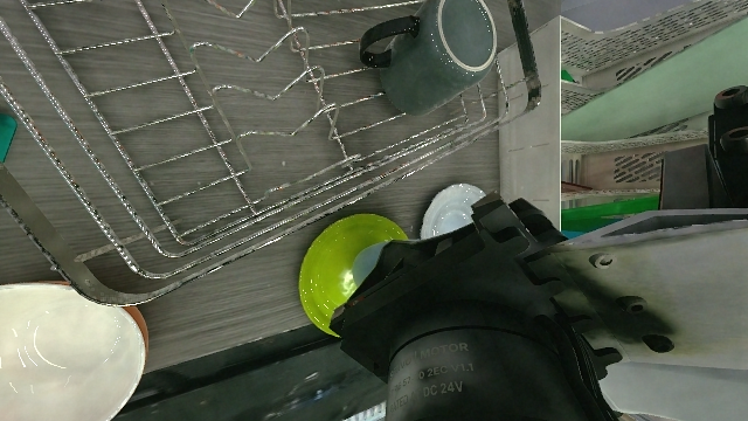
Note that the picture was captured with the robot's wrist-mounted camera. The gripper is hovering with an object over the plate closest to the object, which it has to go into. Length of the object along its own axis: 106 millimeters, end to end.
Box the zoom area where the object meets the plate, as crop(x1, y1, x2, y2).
crop(240, 90, 500, 350)
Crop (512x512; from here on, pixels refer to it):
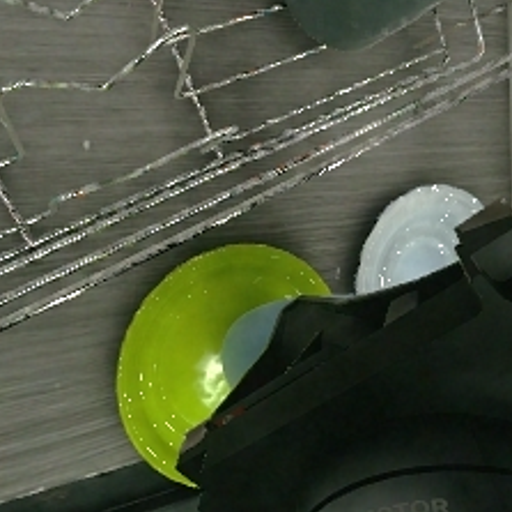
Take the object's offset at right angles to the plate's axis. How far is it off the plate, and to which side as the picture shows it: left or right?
8.2 mm to the right
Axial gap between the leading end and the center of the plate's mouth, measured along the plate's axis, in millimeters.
Hard to tell at this size: about 0 to 23 mm. A closer look would settle it.
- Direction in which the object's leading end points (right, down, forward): [-0.43, 0.07, 0.90]
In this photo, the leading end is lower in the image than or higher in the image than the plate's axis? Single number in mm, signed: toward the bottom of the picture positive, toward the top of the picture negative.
-9.8
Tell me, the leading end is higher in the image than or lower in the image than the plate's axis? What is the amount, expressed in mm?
9.8 mm higher
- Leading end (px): (260, 352)
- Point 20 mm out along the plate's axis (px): (256, 377)
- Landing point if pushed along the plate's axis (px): (256, 349)
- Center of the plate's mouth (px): (244, 366)
